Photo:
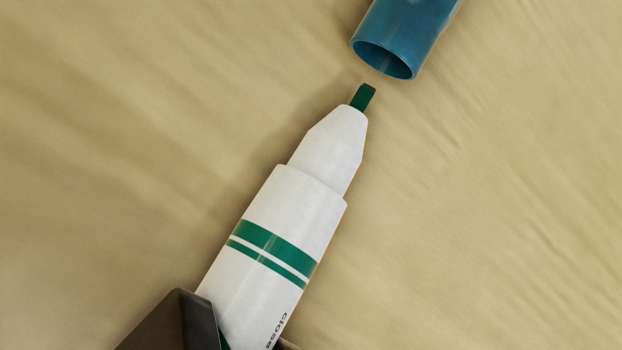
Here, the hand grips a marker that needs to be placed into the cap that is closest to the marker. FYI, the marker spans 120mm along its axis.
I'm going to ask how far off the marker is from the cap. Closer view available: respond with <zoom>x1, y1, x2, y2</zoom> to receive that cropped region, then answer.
<zoom>270, 0, 490, 220</zoom>
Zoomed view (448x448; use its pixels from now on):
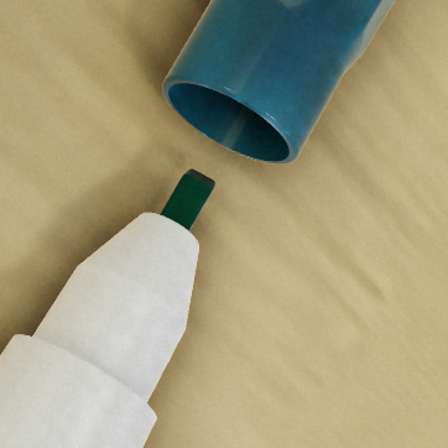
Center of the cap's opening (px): (228, 123)
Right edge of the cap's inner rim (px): (287, 156)
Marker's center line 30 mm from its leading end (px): (54, 430)
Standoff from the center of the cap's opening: 3.4 mm
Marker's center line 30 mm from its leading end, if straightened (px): (55, 433)
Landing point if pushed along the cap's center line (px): (222, 141)

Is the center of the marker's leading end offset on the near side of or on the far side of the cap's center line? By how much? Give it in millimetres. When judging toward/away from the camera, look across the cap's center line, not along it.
Far side, 5.6 mm

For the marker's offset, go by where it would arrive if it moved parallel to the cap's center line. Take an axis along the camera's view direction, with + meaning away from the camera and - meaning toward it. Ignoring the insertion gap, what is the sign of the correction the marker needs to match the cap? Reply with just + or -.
-

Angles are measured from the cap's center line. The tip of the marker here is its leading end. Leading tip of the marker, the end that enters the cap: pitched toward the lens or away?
Away

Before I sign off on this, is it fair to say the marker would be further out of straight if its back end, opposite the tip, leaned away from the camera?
No
